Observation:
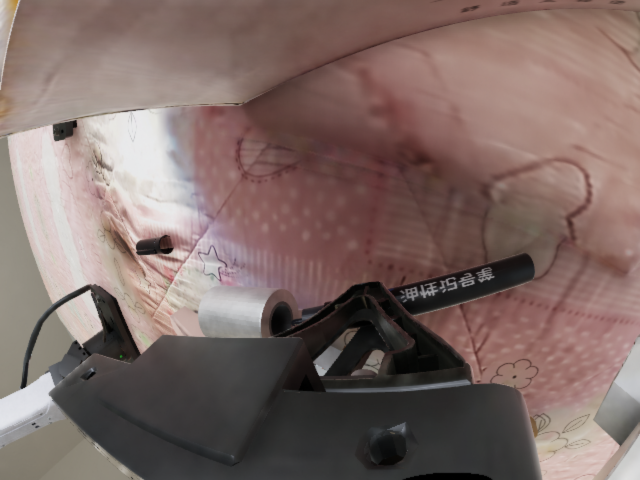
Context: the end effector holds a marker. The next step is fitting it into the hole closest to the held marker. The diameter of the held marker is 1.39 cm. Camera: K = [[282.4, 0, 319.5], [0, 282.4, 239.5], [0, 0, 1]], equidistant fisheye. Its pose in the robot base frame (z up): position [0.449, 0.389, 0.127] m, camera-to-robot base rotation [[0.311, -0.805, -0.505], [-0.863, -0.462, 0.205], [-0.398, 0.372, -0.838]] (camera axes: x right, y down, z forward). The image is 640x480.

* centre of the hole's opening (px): (281, 322)
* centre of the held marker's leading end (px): (291, 323)
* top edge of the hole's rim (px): (283, 304)
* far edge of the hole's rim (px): (291, 323)
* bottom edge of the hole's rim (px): (280, 339)
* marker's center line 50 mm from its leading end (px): (400, 302)
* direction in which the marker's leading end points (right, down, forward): [-0.94, 0.24, 0.24]
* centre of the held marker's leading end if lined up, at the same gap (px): (285, 322)
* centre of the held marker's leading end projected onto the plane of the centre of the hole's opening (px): (287, 323)
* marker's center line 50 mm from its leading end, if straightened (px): (400, 330)

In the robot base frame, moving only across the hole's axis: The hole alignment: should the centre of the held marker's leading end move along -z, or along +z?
+z

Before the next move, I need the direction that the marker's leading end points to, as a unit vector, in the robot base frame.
[-0.61, 0.75, 0.27]

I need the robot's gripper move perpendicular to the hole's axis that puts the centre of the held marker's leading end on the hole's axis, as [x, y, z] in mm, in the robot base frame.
[2.4, 1.6, 3.5]

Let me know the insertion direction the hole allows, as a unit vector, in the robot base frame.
[-0.55, 0.83, 0.00]

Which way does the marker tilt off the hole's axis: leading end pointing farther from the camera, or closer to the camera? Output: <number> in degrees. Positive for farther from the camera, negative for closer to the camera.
-9

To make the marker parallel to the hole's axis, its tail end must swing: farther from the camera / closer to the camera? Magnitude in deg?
closer, 9 deg

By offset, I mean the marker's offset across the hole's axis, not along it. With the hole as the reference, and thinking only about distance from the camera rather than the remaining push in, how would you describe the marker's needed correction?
Closer to the camera

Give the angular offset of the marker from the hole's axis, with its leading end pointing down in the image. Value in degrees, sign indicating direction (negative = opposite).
+14
